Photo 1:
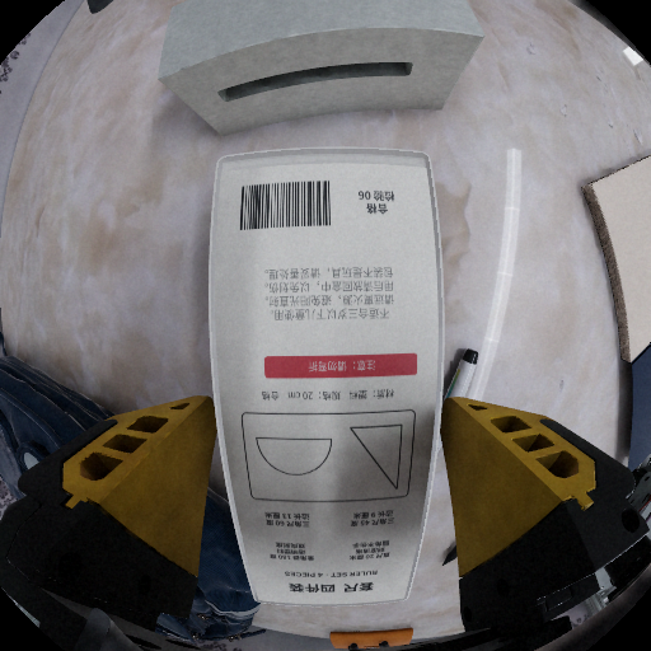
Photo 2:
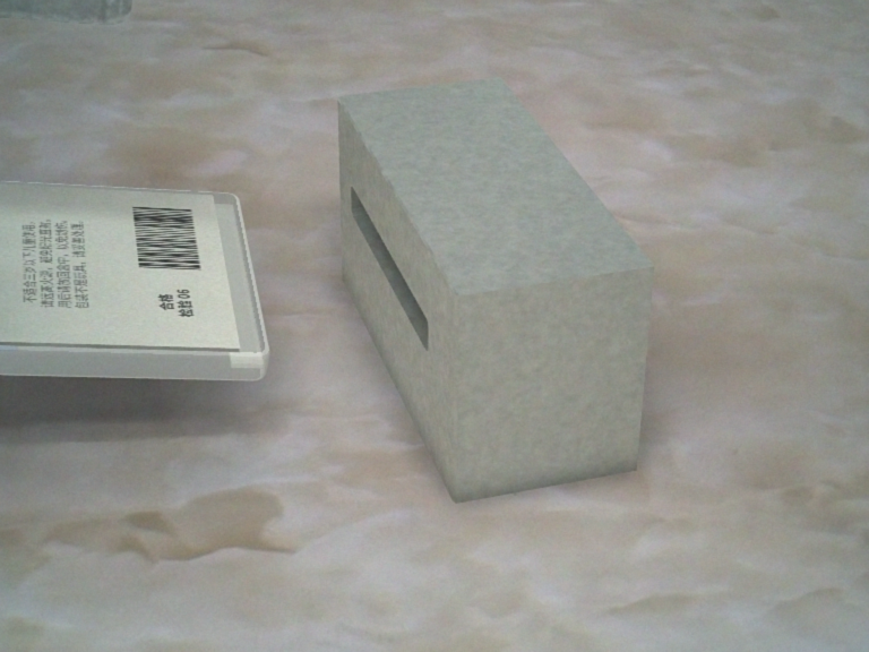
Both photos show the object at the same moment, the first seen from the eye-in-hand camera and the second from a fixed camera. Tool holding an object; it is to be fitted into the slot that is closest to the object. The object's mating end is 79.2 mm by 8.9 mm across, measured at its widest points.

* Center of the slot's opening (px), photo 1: (313, 75)
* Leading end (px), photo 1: (323, 150)
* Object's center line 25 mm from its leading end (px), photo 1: (324, 211)
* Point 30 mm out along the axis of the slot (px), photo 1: (322, 133)
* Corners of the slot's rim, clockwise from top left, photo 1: (216, 91), (413, 62), (409, 75), (225, 102)
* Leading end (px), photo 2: (253, 281)
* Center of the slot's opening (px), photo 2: (387, 263)
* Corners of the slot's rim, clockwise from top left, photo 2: (350, 183), (428, 321), (428, 354), (351, 213)
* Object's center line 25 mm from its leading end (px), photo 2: (161, 278)
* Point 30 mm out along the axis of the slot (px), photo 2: (281, 279)
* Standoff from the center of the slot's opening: 37.8 mm
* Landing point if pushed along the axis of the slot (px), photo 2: (386, 262)
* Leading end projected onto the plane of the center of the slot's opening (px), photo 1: (313, 75)

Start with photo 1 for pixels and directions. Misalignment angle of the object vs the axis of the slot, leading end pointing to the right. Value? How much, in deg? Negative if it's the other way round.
+5

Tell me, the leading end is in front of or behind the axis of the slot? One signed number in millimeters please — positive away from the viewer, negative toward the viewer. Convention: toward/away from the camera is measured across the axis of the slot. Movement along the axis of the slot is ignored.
-0.3

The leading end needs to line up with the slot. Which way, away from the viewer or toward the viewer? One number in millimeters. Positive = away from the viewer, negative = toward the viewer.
+0.3

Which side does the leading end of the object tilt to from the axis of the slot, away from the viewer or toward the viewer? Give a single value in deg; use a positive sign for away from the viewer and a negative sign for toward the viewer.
+9

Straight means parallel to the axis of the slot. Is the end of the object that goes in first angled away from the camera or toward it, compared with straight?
away

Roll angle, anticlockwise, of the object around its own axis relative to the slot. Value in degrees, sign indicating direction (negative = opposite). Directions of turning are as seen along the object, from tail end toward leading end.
-5

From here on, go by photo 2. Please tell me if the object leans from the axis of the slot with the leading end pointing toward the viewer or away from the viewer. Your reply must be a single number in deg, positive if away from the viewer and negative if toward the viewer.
+1
